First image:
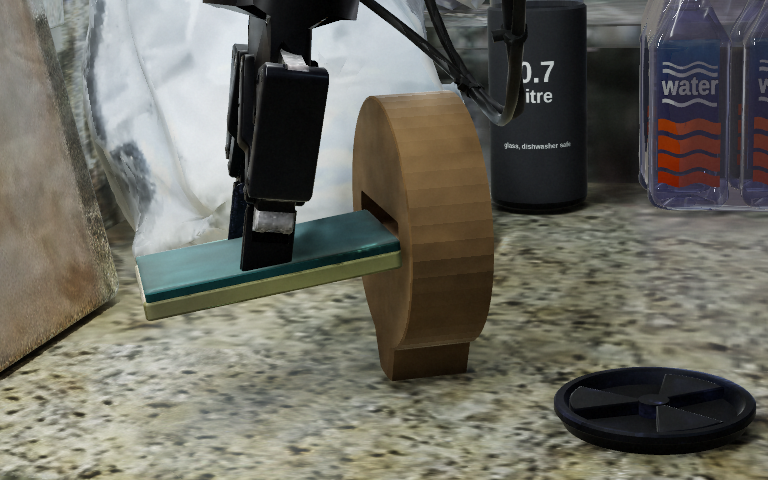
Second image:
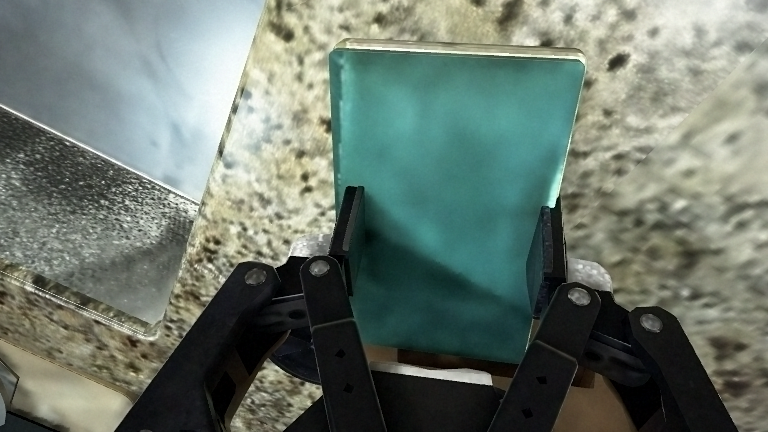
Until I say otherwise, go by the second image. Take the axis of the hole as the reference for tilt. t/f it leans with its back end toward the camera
false
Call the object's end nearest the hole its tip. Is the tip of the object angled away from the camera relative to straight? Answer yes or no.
no
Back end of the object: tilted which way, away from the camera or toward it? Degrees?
Away from the camera, 6.8°
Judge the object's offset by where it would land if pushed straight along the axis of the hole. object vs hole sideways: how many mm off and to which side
24.6 mm, left
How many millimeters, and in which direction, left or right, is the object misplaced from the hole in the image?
24.6 mm, left
